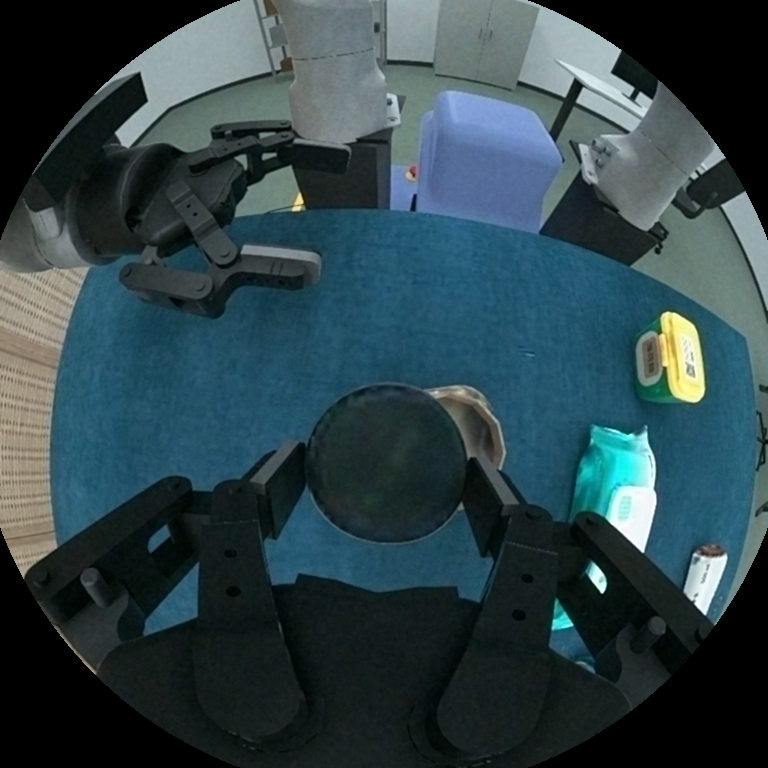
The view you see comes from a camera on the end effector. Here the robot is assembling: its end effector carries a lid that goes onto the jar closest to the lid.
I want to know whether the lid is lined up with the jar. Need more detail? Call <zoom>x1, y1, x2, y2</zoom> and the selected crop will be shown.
<zoom>210, 290, 570, 650</zoom>
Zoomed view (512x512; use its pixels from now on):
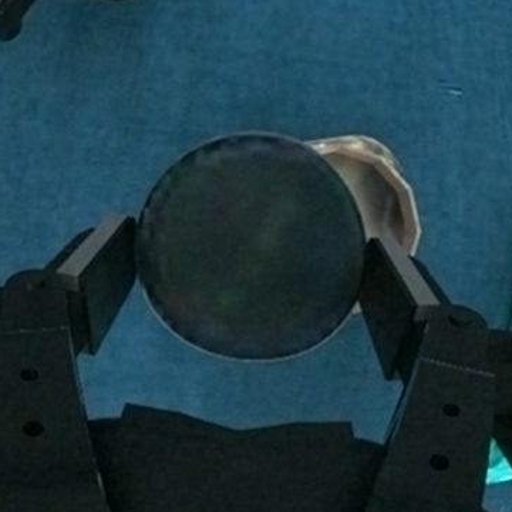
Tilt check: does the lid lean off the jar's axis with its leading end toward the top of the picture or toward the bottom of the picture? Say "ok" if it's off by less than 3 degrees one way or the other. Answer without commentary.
up
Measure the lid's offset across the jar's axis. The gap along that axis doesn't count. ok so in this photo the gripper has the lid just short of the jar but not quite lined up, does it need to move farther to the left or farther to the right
farther to the right
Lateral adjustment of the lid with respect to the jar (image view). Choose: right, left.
Right
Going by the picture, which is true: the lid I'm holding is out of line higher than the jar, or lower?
lower
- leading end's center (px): (253, 244)
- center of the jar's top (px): (338, 232)
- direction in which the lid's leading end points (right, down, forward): [0.03, -0.09, 1.00]
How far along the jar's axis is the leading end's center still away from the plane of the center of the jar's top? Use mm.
Hard to tell when looking along the axis: probably 10 to 25 mm. A look from the side would help.
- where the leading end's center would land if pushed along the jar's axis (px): (253, 240)
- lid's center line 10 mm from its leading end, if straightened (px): (253, 247)
